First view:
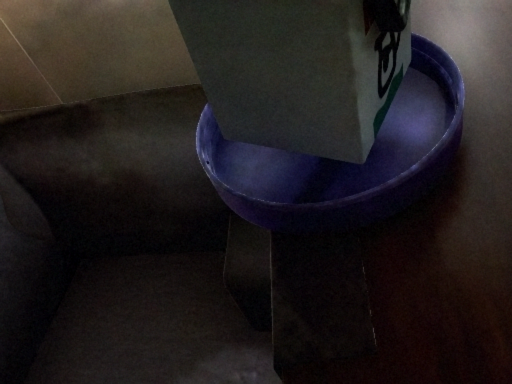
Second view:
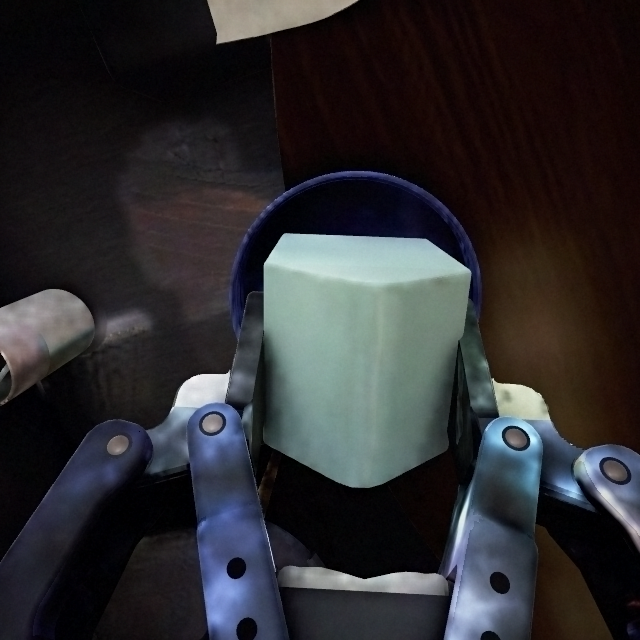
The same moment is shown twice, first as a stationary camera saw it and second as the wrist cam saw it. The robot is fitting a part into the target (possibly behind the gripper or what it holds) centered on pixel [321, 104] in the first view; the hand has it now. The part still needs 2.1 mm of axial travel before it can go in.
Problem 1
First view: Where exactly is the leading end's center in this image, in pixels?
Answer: (318, 100)
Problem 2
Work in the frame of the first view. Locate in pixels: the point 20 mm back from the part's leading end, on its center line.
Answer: (308, 53)
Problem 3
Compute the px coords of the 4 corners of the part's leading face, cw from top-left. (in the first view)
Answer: (282, 48), (412, 60), (364, 166), (223, 140)
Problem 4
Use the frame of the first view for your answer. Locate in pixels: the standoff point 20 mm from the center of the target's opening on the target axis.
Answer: (309, 57)
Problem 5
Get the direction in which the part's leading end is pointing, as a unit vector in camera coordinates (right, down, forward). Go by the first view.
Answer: [0.24, 0.62, 0.75]
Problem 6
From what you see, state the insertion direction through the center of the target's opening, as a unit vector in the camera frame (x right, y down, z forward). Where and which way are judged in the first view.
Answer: [0.29, 0.63, 0.72]
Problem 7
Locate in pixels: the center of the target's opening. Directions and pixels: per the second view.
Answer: (352, 302)
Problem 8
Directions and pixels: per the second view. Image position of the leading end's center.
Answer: (350, 304)
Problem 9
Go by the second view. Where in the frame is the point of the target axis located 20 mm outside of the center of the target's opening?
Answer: (352, 318)
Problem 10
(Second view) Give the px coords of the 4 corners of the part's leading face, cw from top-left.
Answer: (282, 232), (427, 238), (413, 371), (280, 365)
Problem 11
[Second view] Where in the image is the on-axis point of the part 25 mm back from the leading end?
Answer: (354, 326)
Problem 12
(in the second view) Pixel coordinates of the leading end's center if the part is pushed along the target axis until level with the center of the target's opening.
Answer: (350, 303)
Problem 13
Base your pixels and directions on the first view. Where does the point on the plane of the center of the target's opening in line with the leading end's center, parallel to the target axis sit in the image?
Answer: (319, 104)
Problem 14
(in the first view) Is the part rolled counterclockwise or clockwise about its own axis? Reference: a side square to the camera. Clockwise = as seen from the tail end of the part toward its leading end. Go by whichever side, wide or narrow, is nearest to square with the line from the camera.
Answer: Clockwise
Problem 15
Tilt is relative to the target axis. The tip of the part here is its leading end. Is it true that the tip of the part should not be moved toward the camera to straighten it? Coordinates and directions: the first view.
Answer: No
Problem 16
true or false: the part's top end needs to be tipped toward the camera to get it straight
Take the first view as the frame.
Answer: false
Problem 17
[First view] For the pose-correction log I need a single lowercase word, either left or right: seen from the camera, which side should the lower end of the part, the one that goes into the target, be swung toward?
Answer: right
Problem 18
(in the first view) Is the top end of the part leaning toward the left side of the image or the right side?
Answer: Right side
